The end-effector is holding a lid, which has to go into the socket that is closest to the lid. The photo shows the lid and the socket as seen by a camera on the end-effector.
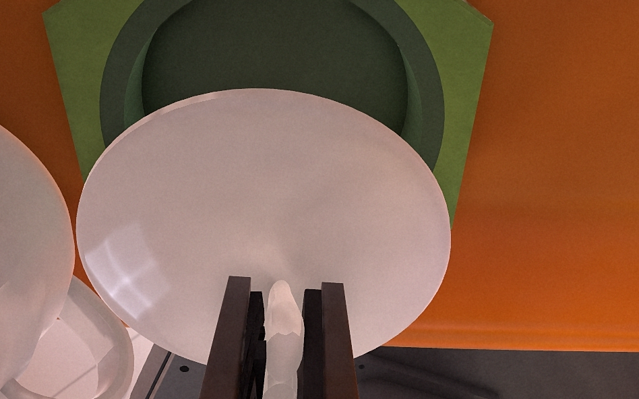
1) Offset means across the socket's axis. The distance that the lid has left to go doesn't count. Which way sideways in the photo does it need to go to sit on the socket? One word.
right
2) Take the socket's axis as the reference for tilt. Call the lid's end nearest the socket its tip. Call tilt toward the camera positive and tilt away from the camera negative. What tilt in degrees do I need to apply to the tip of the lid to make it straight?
-5°
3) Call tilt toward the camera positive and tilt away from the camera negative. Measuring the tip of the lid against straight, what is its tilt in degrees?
+5°
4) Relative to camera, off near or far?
Far
